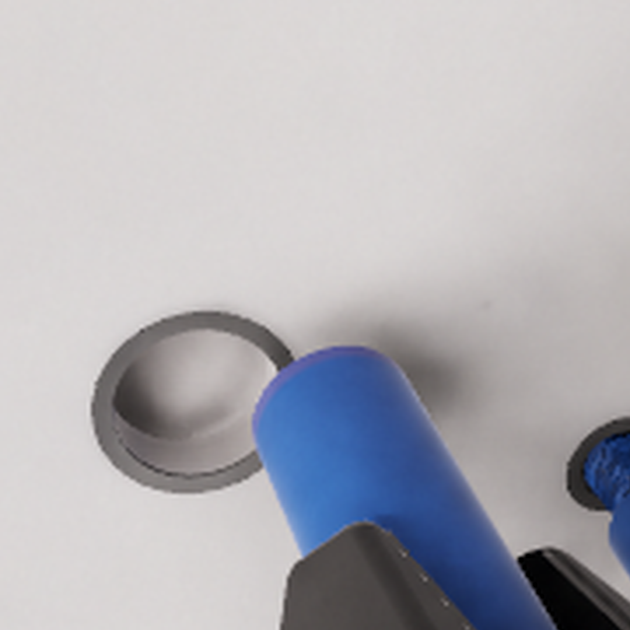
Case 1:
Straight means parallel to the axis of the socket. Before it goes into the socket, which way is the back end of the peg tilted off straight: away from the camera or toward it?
The back end is tilted 5° away from the camera.
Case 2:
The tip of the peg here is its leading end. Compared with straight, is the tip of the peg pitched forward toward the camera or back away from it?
The tip is pitched forward toward the camera.
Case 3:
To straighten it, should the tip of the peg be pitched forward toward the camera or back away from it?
The tip should be pitched back away from the camera.
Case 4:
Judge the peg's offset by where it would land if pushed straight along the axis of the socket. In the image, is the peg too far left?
No
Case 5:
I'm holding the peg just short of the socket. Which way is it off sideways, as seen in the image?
Right.
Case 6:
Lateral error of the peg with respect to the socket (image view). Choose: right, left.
Right
